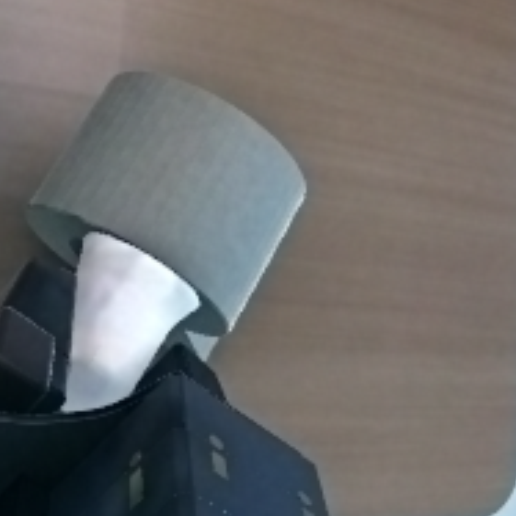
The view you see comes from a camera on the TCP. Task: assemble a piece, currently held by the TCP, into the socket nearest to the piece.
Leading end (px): (143, 269)
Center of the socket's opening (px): (124, 275)
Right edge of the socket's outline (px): (180, 309)
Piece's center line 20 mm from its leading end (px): (95, 345)
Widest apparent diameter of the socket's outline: 131 px
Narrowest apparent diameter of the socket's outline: 28 px
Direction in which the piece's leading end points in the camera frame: [0.53, -0.82, 0.24]
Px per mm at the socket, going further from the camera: 0.9
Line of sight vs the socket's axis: 77.8 deg
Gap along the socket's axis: 1 mm
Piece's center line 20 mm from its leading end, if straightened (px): (96, 345)
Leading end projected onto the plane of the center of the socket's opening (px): (146, 263)
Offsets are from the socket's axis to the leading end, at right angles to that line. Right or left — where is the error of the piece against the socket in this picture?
Right
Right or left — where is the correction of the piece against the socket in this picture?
Left
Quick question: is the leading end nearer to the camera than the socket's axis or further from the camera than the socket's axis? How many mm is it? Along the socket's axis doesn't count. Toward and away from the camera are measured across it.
Can't tell exactly from this view: probably between 29 mm nearer and 15 mm nearer. I'd look again from closer, or from another side.
